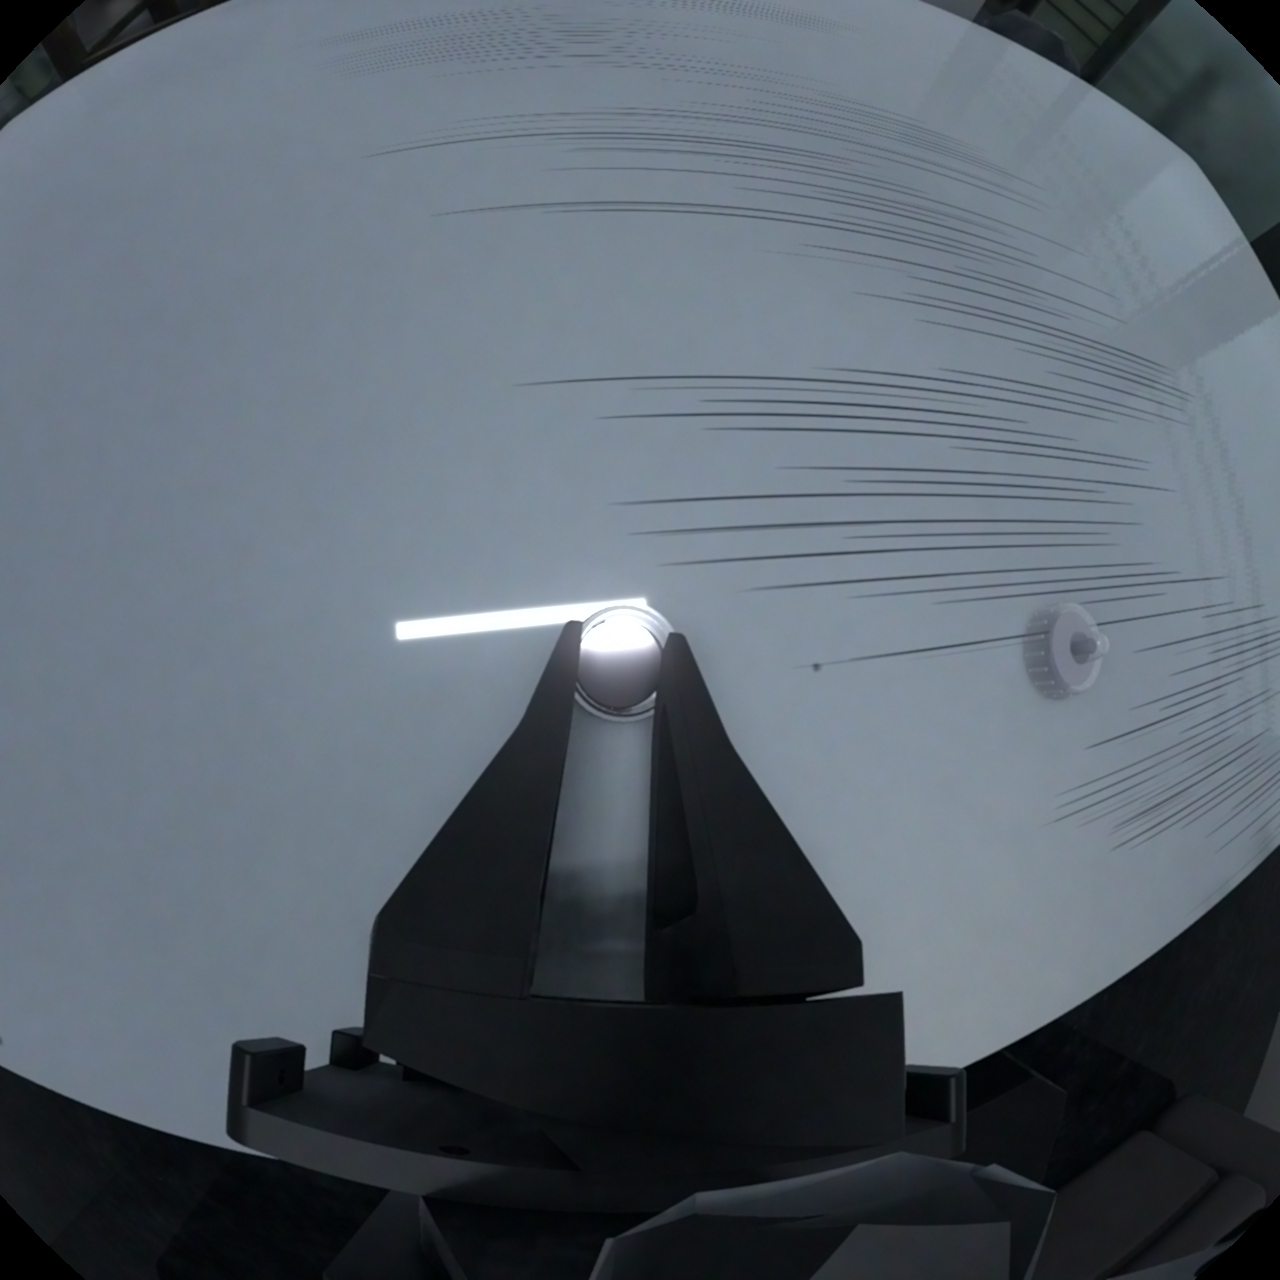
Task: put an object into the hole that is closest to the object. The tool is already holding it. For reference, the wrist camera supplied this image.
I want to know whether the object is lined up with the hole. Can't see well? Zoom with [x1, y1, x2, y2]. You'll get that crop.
[510, 590, 720, 800]
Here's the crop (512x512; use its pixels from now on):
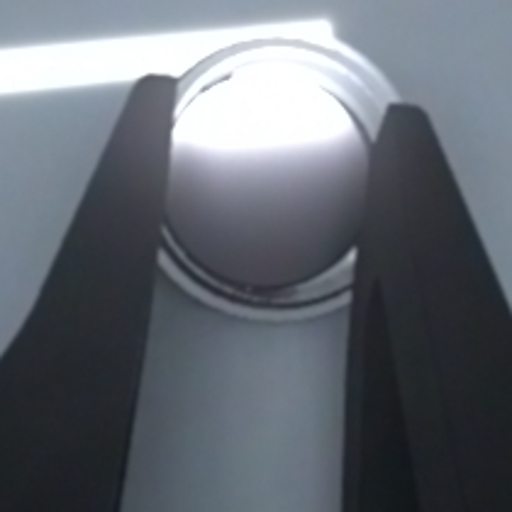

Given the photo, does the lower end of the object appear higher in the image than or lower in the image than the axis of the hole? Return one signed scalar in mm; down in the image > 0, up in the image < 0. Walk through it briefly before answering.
Leading end at (263, 183), hole at (282, 168)
Gap along the axis ≈ 3.0 mm
Pushed straight in, it lands at (261, 185)
Its miss has a component of 17.7 px down in the image
Scale that way ≈ 10.42 px/mm
Offset = 17.7 / 10.42 = 1.7 mm
=> 1.7
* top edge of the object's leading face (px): (264, 77)
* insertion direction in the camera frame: [-0.12, 0.11, 0.99]
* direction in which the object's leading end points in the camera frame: [-0.13, 0.12, 0.98]
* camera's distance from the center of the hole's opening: 13.6 cm
